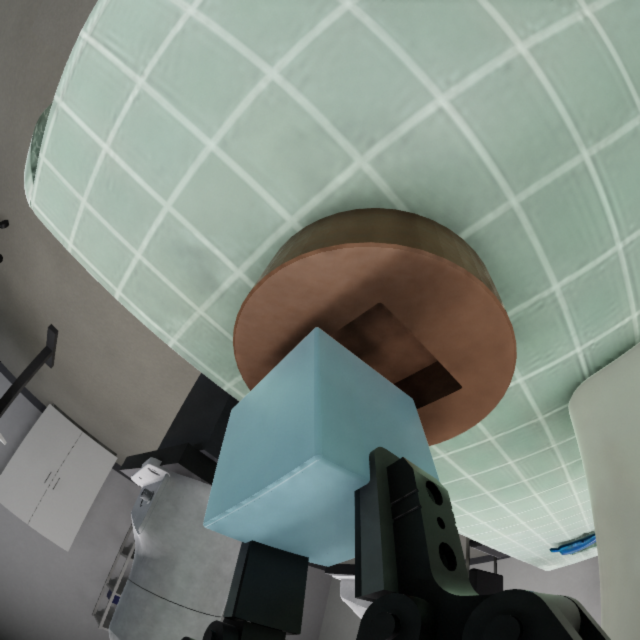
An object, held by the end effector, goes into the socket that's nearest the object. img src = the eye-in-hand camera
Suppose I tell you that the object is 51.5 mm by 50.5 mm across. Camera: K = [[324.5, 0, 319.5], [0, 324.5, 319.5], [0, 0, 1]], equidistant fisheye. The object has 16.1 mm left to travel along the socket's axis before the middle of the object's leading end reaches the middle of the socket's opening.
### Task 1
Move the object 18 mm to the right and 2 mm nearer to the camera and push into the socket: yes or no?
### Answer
No. Swing the object's tail end 11 degrees to the left and 10 degrees further from the camera, pivoting on its leading end. Twist it 2 degrees clockwise, as seen from its tail end. Then make that move, and slide it straight in.
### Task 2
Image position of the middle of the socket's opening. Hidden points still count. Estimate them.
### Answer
(371, 380)
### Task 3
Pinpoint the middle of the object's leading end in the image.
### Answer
(321, 406)
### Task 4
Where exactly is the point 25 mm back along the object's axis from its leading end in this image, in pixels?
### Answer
(323, 458)
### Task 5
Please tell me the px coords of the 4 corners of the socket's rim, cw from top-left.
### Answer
(279, 369), (380, 301), (463, 387), (364, 431)
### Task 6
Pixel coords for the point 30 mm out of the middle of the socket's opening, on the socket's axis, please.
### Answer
(363, 442)
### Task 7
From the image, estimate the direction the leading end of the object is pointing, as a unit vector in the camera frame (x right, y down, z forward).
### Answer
[-0.01, -0.48, 0.88]
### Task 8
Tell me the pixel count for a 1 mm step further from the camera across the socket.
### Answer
1.6
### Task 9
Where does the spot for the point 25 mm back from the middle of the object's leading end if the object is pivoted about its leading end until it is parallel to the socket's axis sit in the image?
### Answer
(307, 463)
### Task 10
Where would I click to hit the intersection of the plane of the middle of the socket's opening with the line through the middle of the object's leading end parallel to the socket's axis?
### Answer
(329, 375)
